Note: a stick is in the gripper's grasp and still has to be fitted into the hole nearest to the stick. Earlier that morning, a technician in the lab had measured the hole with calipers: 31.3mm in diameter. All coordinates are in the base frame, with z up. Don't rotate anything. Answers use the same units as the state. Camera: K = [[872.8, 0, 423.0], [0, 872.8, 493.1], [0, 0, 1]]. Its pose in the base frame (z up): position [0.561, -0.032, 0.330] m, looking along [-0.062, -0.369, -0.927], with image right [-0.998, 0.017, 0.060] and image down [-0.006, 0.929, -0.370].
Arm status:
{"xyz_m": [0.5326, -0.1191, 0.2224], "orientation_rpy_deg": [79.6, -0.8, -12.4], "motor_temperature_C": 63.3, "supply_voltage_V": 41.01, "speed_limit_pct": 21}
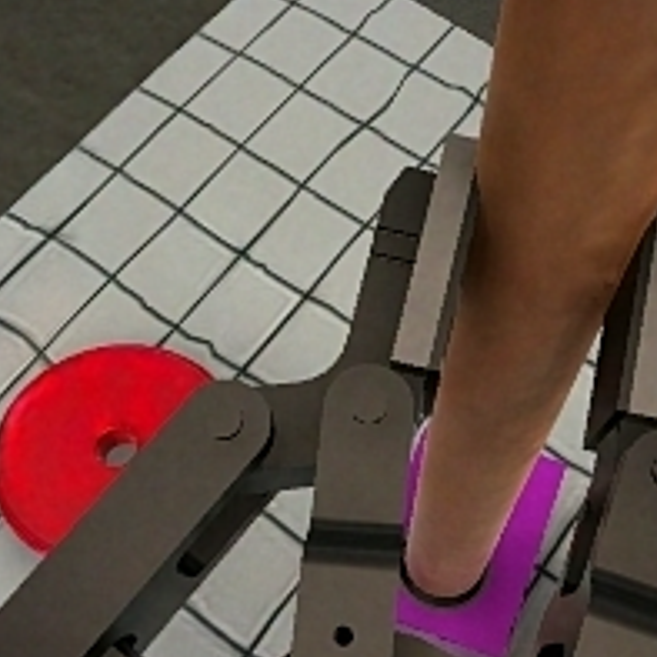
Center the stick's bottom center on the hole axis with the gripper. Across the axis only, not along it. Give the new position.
[0.5327, -0.1187, 0.2224]
